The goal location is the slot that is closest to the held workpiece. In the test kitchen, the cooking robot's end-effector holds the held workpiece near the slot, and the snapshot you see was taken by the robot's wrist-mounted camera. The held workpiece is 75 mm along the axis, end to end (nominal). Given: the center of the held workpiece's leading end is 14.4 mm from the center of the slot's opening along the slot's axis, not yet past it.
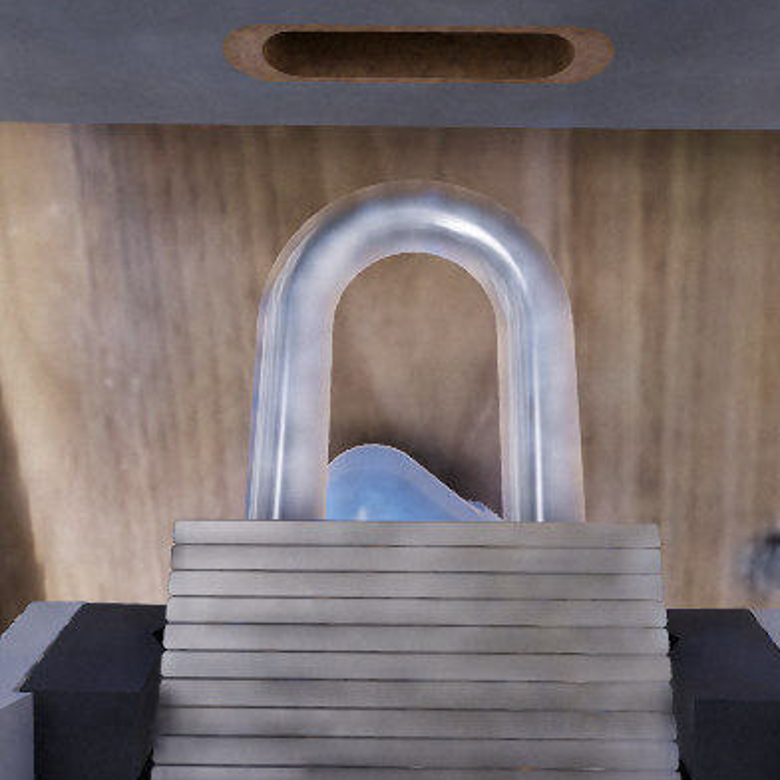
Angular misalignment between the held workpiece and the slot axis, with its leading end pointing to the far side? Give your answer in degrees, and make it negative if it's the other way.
+1.0

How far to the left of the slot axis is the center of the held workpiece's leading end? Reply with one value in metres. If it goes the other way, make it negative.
+0.0002

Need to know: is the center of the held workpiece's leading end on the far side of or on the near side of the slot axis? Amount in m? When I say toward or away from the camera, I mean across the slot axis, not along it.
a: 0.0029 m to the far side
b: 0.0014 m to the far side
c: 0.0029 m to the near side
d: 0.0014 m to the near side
a

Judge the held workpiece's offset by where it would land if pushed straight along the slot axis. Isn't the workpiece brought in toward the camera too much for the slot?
No

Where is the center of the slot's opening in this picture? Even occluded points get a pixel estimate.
[417, 56]

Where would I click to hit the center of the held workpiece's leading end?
[415, 182]

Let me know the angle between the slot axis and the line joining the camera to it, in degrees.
60.1

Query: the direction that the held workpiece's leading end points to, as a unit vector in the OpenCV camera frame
[0.01, -0.94, 0.35]

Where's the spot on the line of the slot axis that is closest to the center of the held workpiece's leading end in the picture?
[416, 172]

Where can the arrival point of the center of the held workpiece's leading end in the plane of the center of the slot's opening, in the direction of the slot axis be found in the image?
[416, 68]

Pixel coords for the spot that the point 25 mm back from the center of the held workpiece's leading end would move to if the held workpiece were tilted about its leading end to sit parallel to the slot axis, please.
[412, 408]
